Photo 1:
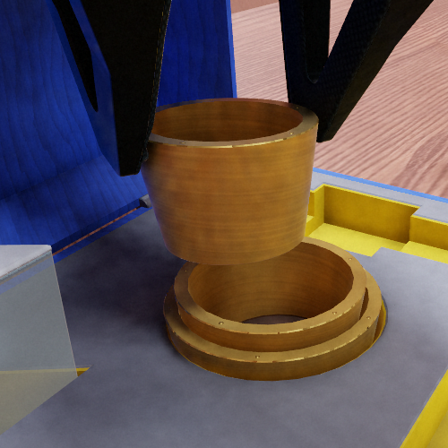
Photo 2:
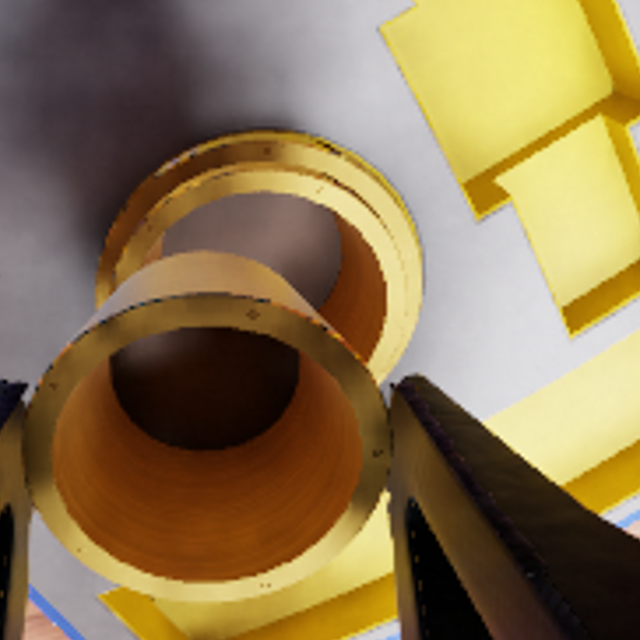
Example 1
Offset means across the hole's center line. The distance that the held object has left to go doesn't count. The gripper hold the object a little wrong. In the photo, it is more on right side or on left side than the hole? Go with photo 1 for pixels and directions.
Left side
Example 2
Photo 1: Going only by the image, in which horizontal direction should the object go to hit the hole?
Rightward
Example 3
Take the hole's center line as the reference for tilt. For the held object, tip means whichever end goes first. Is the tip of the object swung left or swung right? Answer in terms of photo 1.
It's swung right.
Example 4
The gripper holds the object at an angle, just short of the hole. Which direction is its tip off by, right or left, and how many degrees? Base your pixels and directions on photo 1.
Right, 2 degrees
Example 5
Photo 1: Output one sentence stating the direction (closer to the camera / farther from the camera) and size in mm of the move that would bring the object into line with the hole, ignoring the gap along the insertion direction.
Move it 4 mm farther from the camera.
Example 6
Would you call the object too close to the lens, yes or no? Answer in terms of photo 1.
Yes
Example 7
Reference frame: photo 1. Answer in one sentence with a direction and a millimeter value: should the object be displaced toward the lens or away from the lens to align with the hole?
It should be displaced 4 mm away from the lens.
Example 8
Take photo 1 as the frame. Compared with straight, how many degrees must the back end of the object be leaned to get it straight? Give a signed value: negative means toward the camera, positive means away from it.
-5°
